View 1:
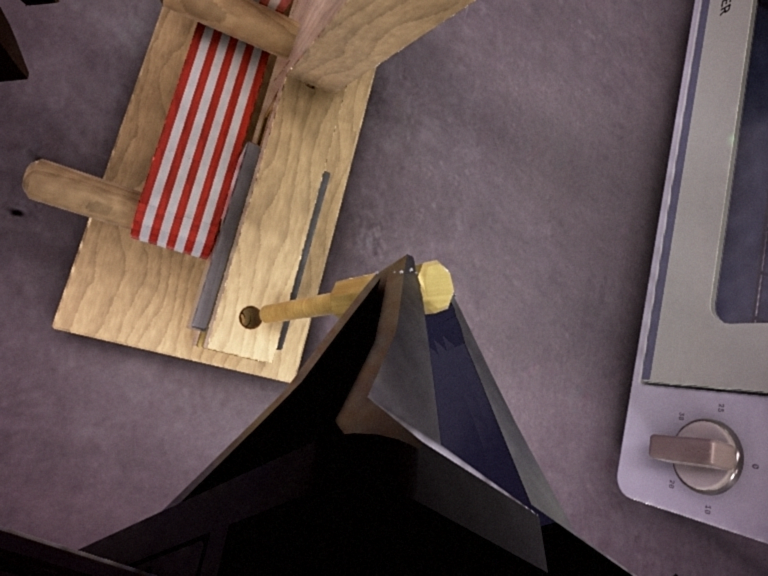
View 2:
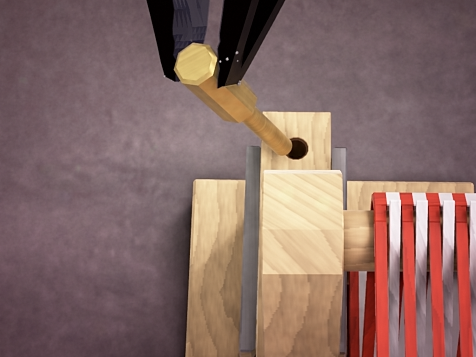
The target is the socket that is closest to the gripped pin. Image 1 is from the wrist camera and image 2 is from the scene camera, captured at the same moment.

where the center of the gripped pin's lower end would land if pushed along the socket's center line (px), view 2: [284, 153]
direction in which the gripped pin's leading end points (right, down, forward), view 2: [0.34, 0.28, 0.90]
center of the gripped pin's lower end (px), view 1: [265, 314]
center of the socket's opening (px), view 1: [251, 317]
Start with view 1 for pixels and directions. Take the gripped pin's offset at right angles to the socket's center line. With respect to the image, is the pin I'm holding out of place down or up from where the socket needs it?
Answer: up
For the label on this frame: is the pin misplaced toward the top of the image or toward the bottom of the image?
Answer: Top
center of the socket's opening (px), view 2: [295, 148]
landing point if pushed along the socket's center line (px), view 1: [262, 315]
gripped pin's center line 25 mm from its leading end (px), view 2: [257, 122]
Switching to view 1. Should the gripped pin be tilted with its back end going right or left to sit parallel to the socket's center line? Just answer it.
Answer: left
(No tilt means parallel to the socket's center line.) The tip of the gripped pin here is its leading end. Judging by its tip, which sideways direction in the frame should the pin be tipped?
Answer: Right
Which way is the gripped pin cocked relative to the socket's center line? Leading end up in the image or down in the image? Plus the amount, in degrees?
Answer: 3° down
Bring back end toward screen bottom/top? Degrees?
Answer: Toward screen bottom, 3°
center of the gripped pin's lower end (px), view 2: [284, 147]
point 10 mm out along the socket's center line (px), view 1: [256, 316]
